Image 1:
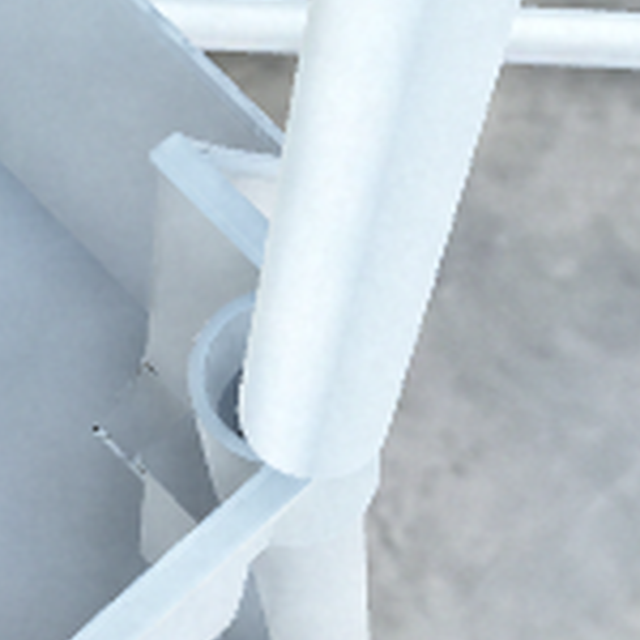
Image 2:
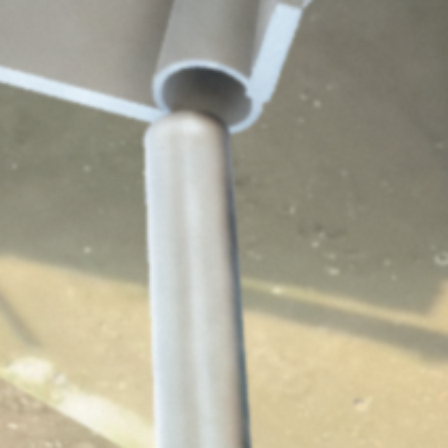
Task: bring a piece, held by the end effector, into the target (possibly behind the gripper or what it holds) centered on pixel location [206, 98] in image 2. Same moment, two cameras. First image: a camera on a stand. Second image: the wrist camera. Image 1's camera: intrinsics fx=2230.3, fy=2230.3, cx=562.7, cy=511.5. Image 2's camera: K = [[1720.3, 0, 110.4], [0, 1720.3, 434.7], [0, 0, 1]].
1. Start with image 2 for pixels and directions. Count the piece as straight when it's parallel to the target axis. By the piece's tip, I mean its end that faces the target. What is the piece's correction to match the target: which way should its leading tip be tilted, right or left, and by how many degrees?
Right, 13.5 degrees
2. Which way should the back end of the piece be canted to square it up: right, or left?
It should be canted left.
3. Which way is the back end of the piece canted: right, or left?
It's canted right.
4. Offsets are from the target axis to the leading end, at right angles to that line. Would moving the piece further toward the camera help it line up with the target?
Yes
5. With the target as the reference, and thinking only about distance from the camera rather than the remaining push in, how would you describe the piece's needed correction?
Closer to the camera
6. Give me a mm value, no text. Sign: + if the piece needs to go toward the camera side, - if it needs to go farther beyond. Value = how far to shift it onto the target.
5.9
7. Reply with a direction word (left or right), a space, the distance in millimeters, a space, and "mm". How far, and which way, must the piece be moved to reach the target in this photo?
right 1.6 mm
